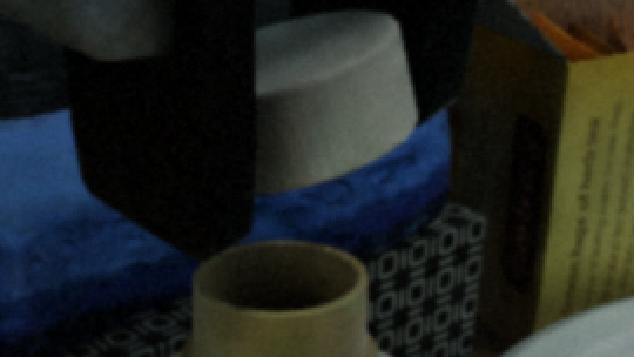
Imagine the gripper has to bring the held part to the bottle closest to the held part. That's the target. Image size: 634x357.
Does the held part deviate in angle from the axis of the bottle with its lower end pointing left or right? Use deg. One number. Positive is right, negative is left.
13
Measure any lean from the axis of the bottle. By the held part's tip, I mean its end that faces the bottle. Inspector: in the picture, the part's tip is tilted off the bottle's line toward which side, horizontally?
Right
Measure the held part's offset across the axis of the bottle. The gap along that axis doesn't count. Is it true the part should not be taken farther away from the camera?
Yes
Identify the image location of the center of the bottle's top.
(278, 274)
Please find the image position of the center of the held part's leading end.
(296, 146)
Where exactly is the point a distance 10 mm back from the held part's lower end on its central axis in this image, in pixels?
(277, 62)
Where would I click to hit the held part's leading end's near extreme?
(297, 192)
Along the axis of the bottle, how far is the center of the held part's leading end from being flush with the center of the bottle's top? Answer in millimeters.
15.9 mm
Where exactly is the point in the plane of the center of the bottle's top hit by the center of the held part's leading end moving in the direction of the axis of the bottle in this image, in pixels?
(294, 270)
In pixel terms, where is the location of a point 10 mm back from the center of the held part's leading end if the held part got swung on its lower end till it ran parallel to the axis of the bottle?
(297, 58)
